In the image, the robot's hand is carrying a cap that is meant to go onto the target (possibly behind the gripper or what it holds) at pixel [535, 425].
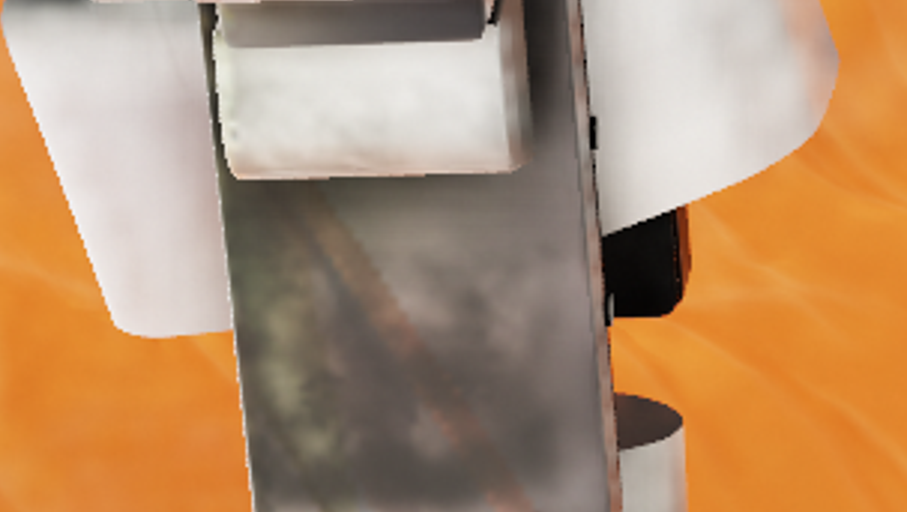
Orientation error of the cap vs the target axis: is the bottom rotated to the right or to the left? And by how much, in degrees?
Right, 16 degrees
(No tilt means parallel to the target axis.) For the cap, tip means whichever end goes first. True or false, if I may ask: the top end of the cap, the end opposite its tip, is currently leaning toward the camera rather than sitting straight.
True
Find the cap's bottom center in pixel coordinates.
(477, 190)
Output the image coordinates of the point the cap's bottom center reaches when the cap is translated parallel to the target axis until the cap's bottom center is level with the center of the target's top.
(491, 427)
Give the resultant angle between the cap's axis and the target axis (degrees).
17 degrees
